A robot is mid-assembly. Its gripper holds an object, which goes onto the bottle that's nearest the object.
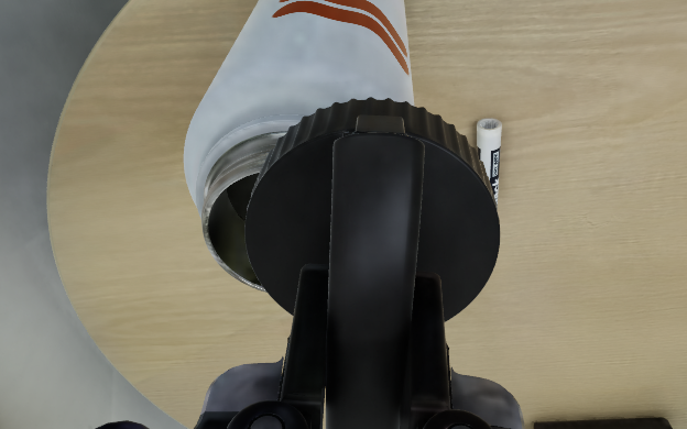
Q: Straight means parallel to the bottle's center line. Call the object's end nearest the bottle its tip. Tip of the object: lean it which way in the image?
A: Left
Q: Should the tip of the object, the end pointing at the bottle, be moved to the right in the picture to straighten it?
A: No
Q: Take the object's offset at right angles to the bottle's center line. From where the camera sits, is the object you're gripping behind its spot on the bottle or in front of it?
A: In front
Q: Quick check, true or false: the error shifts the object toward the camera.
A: True
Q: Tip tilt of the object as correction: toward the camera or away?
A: As correction, the tip should be tilted 8° toward the camera.
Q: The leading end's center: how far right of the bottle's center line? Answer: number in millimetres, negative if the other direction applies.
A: 25.1
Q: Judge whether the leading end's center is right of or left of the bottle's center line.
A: Right
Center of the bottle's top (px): [289, 237]
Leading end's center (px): [374, 205]
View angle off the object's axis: 31 deg
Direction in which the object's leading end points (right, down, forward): [0.01, -0.44, 0.90]
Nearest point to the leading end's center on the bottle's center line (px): [285, 257]
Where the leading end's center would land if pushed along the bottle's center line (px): [374, 187]
